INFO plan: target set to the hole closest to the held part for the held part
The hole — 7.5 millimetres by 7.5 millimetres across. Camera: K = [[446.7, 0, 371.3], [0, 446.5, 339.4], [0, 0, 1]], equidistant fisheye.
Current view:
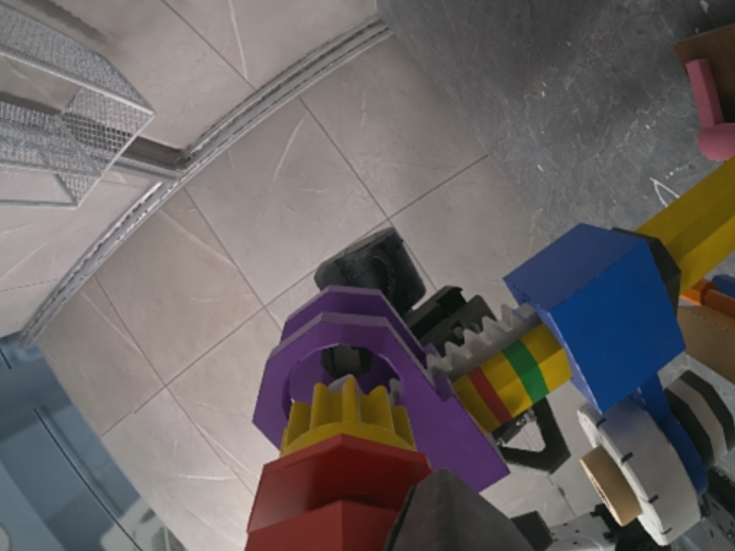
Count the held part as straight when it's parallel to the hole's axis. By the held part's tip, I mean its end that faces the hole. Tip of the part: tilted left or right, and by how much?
Left by 2°
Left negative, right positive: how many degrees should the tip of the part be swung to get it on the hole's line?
2°
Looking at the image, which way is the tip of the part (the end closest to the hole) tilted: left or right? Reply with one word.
left
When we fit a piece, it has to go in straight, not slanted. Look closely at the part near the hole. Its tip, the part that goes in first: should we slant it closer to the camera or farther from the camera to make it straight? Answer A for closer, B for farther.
B
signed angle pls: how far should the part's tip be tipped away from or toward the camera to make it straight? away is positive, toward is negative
+2°
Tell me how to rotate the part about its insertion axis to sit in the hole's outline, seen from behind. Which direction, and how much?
Clockwise, 21 degrees
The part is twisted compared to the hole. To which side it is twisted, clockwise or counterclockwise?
Counterclockwise
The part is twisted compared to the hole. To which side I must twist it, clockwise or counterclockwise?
Clockwise
